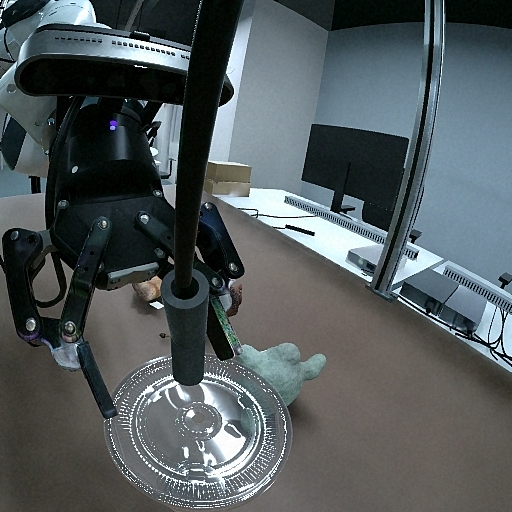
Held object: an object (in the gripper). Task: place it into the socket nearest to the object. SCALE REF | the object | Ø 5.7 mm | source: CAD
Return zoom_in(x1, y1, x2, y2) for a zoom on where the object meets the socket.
zoom_in(150, 190, 310, 350)
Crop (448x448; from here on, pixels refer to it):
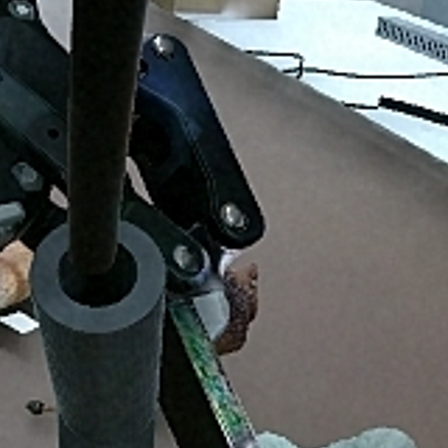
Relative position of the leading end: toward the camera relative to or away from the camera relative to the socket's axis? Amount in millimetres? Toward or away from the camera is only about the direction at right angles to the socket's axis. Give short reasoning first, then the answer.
Leading end at [92, 253], socket at [97, 271]
Gap along the axis ≈ 9.3 mm
Pushed straight in, it lands at [94, 292]
Its miss has a component of 20.9 px toward the camera
Scale that way ≈ 6.46 px/mm
Offset = 20.9 / 6.46 = 3.2 mm
Answer: toward, 3.2 mm
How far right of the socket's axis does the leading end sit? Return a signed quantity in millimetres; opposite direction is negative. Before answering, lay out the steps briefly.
Leading end at [92, 253], socket at [97, 271]
Gap along the axis ≈ 9.3 mm
Pushed straight in, it lands at [94, 292]
Its miss has a component of 4.0 px left
Scale that way ≈ 7.48 px/mm
Offset = 4.0 / 7.48 = 0.5 mm
Answer: -0.5
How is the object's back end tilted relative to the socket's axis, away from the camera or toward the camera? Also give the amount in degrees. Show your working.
Leading end at [92, 253]
30 mm back along its center line: [101, 97]
If it were straight, that would be at [84, 69]
The difference has a component of 26.9 px toward the camera
At about 7.77 px/mm, that's 26.9 / 7.77 = 3.5 mm
Its back end leans asin(3.5 / 30) = 7° that way, so its leading end points away from the camera
Answer: toward, 7 degrees
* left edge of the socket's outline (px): [56, 273]
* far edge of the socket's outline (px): [95, 237]
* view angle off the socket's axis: 32 degrees
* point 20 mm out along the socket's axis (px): [92, 176]
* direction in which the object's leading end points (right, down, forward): [-0.26, 0.53, 0.81]
